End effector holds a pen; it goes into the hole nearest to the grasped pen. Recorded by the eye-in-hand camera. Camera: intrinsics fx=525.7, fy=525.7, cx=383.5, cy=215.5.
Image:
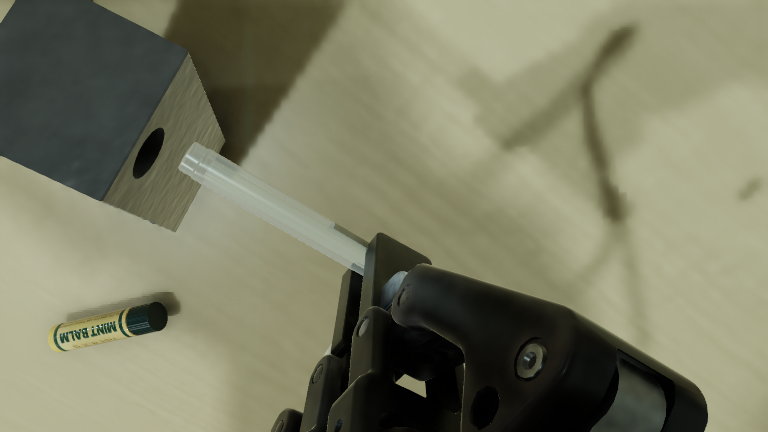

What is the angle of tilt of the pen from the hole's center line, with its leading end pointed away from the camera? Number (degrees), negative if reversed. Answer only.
-8.5
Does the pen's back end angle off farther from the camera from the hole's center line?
Yes
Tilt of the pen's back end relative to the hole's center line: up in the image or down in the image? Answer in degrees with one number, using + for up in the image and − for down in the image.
-4.5
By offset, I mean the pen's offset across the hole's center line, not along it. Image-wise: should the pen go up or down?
Down
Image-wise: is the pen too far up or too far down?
Too far up
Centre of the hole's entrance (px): (149, 153)
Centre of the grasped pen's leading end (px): (186, 155)
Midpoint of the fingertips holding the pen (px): (387, 267)
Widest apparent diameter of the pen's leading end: 33 px
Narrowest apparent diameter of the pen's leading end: 4 px
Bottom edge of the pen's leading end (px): (177, 169)
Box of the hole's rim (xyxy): [132, 127, 164, 178]
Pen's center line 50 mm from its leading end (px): (332, 239)
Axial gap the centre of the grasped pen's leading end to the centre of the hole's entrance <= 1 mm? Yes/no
No
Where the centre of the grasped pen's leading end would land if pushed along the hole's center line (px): (158, 141)
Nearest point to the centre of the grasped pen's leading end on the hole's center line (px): (177, 167)
